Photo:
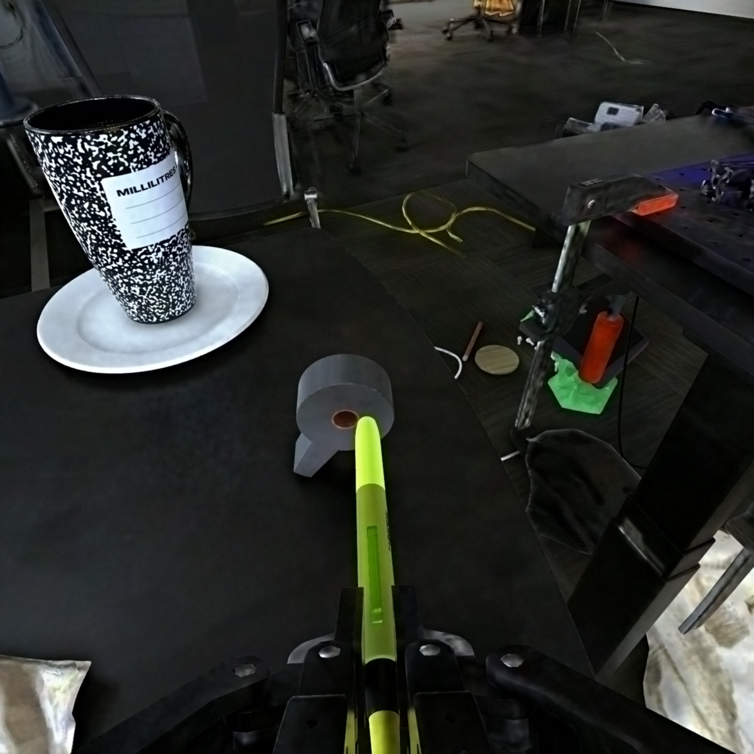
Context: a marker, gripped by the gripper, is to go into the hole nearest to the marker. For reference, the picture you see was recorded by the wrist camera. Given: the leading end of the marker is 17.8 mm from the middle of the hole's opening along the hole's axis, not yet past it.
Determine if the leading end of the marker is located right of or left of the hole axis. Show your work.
Leading end at (366, 422), hole at (345, 419)
Gap along the axis ≈ 17.8 mm
Pushed straight in, it lands at (365, 397)
Its miss has a component of 20.5 px right
Scale that way ≈ 1.85 px/mm
Offset = 20.5 / 1.85 = 11.1 mm
Answer: right

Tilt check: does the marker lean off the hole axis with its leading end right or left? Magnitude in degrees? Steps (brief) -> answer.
Leading end at (366, 422)
50 mm back along its center line: (370, 492)
If it were straight, that would be at (371, 507)
The difference has a component of 0.9 px left
At about 2.33 px/mm, that's 0.9 / 2.33 = 0.4 mm
Its back end leans asin(0.4 / 50) = 0° that way
Answer: 0°

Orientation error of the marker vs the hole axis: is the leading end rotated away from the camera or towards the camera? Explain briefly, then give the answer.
If it were straight, the marker would be seen about 47° from end-on
It's seen about 36° from end-on
Its back end leans 47 - 36 = 11° towards the camera, so its leading end points away from the camera
Answer: away

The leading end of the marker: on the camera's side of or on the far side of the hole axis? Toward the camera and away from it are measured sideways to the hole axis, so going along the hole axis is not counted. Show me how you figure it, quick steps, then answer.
Leading end at (366, 422), hole at (345, 419)
Gap along the axis ≈ 17.8 mm
Pushed straight in, it lands at (365, 397)
Its miss has a component of 20.7 px towards the camera
Scale that way ≈ 1.29 px/mm
Offset = 20.7 / 1.29 = 16.0 mm
Answer: camera's side

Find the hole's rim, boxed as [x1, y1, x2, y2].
[333, 411, 357, 427]

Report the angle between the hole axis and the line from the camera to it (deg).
47°

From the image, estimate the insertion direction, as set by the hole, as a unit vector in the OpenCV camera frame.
[-0.06, -0.67, 0.74]

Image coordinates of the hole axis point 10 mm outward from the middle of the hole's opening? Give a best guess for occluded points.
(345, 433)

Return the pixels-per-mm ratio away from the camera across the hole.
1.2
